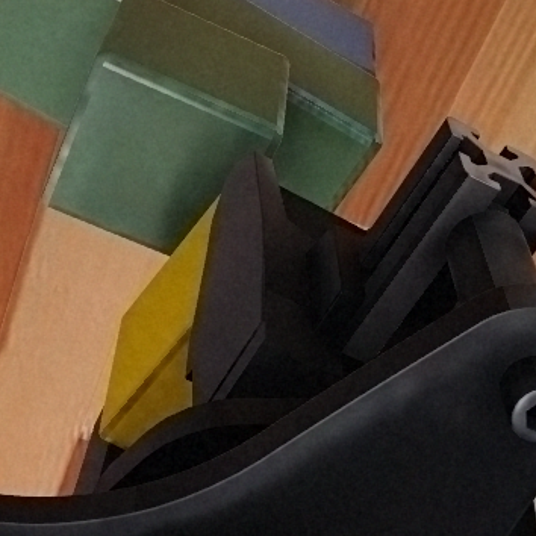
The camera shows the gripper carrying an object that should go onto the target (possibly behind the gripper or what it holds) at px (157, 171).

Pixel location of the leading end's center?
(260, 299)

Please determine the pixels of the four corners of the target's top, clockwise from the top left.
(95, 50), (286, 135), (212, 278), (35, 206)

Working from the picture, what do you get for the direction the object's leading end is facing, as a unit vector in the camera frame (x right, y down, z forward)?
[0.00, -0.57, 0.82]

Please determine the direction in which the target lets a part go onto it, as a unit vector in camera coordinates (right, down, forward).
[0.06, -0.58, 0.81]

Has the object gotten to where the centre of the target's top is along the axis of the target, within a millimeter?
No

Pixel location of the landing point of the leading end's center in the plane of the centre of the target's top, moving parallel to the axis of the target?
(269, 230)

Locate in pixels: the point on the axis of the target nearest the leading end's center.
(137, 236)

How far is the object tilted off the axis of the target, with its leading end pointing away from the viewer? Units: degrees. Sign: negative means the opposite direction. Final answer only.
+1

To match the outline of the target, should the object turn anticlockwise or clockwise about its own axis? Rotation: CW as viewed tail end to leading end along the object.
Anticlockwise

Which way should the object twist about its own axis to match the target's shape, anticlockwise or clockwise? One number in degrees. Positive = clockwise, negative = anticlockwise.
-12

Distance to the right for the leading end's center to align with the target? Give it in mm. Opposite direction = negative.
-19

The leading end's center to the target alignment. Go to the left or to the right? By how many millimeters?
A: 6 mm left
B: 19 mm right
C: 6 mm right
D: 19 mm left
D

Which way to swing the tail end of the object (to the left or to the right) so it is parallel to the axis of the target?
Left

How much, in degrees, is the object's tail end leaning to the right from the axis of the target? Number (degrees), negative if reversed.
+3

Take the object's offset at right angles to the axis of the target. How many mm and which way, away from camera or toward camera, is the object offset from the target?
6 mm away from the camera.

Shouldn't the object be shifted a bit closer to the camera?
Yes

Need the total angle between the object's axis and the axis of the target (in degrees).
3
